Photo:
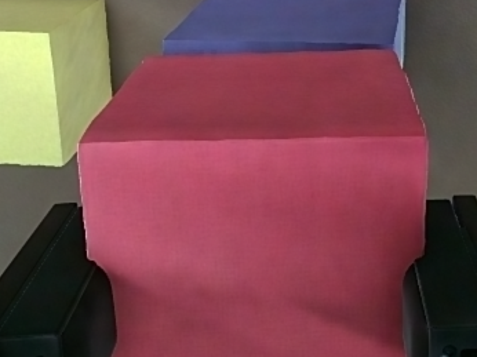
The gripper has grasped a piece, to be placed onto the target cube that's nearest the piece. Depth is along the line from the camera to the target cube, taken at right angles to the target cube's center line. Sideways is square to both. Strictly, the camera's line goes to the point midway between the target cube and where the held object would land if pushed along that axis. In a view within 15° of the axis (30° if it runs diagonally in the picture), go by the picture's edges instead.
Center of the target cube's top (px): (278, 153)
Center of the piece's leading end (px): (273, 168)
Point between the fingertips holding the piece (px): (267, 232)
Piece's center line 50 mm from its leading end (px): (261, 276)
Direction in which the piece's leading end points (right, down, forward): [-0.04, -0.18, 0.98]
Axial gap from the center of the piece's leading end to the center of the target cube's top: 8.1 mm
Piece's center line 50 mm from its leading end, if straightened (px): (225, 292)
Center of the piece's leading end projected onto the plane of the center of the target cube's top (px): (279, 153)

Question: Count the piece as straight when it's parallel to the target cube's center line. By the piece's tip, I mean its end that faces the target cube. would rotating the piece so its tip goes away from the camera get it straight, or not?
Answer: no

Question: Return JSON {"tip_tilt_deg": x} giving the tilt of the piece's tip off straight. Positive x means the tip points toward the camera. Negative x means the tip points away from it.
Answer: {"tip_tilt_deg": -6.5}

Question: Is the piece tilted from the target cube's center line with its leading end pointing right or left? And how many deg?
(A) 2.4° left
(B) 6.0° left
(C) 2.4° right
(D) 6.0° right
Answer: B

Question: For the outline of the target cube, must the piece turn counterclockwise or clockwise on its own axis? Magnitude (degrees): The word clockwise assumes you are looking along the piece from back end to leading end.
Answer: Clockwise, 1.1°

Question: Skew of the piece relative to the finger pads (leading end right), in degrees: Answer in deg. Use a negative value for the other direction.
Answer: 0.0
